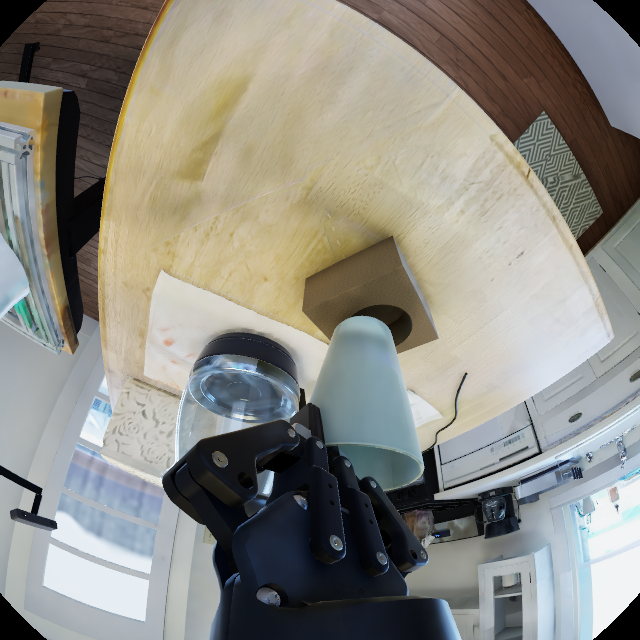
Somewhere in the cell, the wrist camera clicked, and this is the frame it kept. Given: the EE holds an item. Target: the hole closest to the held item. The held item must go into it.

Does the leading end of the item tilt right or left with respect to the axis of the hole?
right

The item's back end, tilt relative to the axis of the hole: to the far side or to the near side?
near side

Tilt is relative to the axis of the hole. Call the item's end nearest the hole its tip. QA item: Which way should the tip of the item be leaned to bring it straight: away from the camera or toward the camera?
The tip should be leaned 7° toward the camera.

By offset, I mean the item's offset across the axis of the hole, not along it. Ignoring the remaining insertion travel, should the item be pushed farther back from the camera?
Yes.
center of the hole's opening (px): (379, 329)
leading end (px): (362, 338)
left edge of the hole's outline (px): (345, 333)
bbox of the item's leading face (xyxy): [332, 315, 392, 359]
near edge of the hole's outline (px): (376, 304)
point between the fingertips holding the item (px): (310, 419)
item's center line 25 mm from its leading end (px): (361, 358)
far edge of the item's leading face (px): (364, 359)
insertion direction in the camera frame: [0.03, -0.72, 0.70]
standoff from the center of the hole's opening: 18 mm
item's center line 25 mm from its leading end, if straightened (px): (364, 360)
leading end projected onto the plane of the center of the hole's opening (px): (361, 324)
